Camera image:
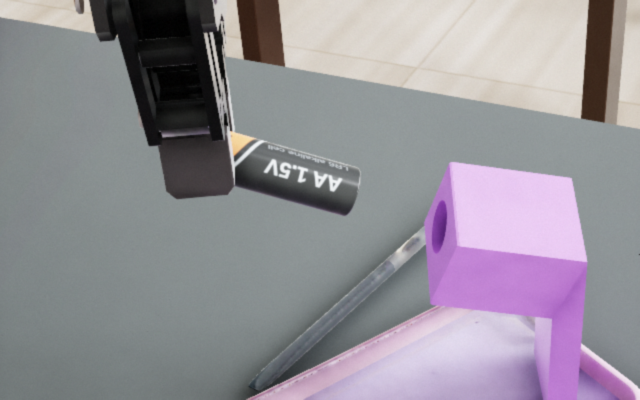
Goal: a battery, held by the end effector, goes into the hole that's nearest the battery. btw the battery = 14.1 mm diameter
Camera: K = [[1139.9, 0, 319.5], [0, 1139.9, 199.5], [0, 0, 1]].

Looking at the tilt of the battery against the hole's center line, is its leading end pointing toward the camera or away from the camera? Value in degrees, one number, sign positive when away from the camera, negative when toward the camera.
6
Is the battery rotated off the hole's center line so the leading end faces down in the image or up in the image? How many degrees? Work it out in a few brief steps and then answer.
Leading end at (352, 192)
30 mm back along its center line: (250, 163)
If it were straight, that would be at (246, 178)
The difference has a component of 14.9 px up in the image
At about 3.66 px/mm, that's 14.9 / 3.66 = 4.1 mm
Its back end leans asin(4.1 / 30) = 8° that way, so its leading end points down in the image
So: down, 8°
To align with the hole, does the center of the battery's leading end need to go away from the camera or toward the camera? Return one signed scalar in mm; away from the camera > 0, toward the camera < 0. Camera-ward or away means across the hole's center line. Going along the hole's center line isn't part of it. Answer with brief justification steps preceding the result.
Leading end at (352, 192), hole at (439, 226)
Gap along the axis ≈ 25.5 mm
Pushed straight in, it lands at (441, 203)
Its miss has a component of 0.8 px away from the camera
Scale that way ≈ 0.9 px/mm
Offset = 0.8 / 0.9 = 0.9 mm
So: -0.9
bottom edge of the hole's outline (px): (435, 253)
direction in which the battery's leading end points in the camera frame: [0.94, 0.26, 0.24]
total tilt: 10°
